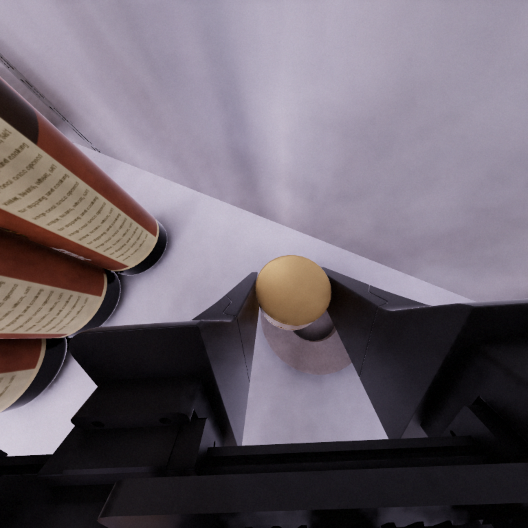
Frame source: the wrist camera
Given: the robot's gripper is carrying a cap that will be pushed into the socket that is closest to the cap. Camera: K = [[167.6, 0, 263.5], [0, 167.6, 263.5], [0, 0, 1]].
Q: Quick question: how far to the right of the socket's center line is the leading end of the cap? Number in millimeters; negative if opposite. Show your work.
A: Leading end at [289, 298], socket at [312, 313]
Gap along the axis ≈ 30.4 mm
Pushed straight in, it lands at [287, 305]
Its miss has a component of 23.6 px to the left
Scale that way ≈ 1.31 px/mm
Offset = 23.6 / 1.31 = 18.0 mm
Final answer: -18.0
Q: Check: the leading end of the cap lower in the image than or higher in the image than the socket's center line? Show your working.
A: Leading end at [289, 298], socket at [312, 313]
Gap along the axis ≈ 30.4 mm
Pushed straight in, it lands at [287, 305]
Its miss has a component of 9.0 px toward the top of the picture
Scale that way ≈ 1.33 px/mm
Offset = 9.0 / 1.33 = 6.8 mm
Final answer: higher
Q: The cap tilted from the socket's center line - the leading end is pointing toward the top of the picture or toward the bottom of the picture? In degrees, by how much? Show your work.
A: Leading end at [289, 298]
20 mm back along its center line: [292, 288]
If it were straight, that would be at [290, 291]
The difference has a component of 3.5 px toward the top of the picture
At about 1.93 px/mm, that's 3.5 / 1.93 = 1.8 mm
Its rear end leans asin(1.8 / 20) = 5° that way, so its leading end points toward the bottom of the picture
Final answer: down, 5°
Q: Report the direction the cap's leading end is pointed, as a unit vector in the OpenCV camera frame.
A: [0.06, 0.45, 0.89]
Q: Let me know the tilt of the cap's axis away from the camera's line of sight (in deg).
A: 16°
